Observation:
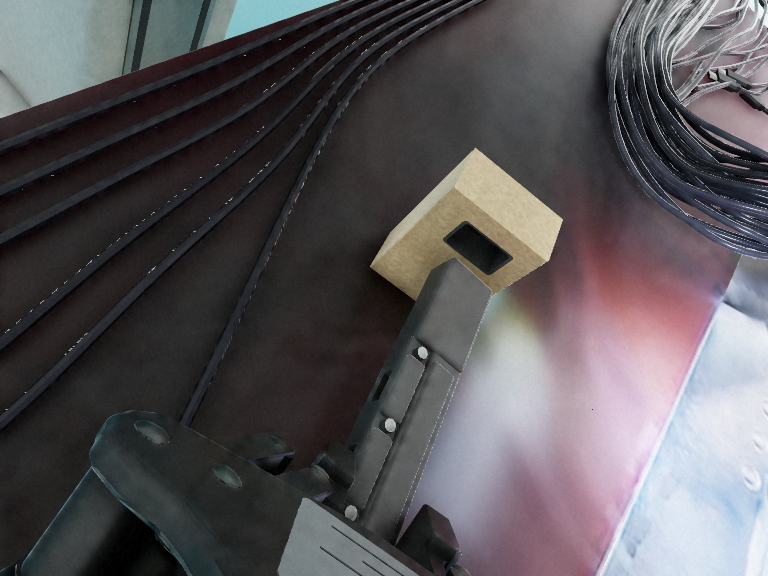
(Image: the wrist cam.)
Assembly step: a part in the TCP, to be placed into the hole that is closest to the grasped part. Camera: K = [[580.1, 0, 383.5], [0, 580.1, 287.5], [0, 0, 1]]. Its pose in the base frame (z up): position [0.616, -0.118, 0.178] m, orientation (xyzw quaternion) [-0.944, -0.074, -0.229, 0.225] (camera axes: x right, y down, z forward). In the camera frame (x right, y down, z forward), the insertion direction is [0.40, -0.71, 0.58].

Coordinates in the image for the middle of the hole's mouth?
(477, 248)

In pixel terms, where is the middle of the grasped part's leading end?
(462, 279)

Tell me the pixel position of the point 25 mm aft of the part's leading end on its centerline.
(436, 339)

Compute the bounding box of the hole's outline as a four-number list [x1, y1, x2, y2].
[445, 222, 510, 273]

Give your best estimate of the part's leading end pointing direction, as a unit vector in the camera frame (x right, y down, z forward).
[0.38, -0.70, 0.60]

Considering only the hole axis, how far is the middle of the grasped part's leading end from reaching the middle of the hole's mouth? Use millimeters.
15 mm

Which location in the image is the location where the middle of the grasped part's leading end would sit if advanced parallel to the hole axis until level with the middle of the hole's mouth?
(477, 247)

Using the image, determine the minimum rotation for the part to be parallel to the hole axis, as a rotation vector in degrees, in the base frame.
[1, -1, 0]

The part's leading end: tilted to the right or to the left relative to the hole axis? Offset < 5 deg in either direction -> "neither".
neither

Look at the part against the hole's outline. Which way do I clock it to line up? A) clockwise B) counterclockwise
B

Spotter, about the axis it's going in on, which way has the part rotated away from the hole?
Clockwise

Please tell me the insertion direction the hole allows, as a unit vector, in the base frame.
[0.41, 0.91, 0.00]

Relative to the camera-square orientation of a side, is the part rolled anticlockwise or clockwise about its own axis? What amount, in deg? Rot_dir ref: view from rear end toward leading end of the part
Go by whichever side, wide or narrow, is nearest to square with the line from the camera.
28 deg clockwise

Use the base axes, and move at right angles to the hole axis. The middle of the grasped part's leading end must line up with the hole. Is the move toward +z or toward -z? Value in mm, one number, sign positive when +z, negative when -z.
-1

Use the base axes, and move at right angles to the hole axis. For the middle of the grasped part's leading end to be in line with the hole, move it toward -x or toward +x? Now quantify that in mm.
0 mm

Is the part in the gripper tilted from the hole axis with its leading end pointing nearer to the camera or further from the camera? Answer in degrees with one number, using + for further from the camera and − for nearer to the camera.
1

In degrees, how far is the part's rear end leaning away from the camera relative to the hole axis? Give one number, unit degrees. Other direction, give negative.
-1

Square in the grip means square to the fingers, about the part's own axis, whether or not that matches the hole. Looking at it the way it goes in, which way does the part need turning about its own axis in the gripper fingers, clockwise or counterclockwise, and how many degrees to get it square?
15° counterclockwise

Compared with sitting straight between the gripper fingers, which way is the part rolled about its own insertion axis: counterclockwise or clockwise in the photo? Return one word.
clockwise
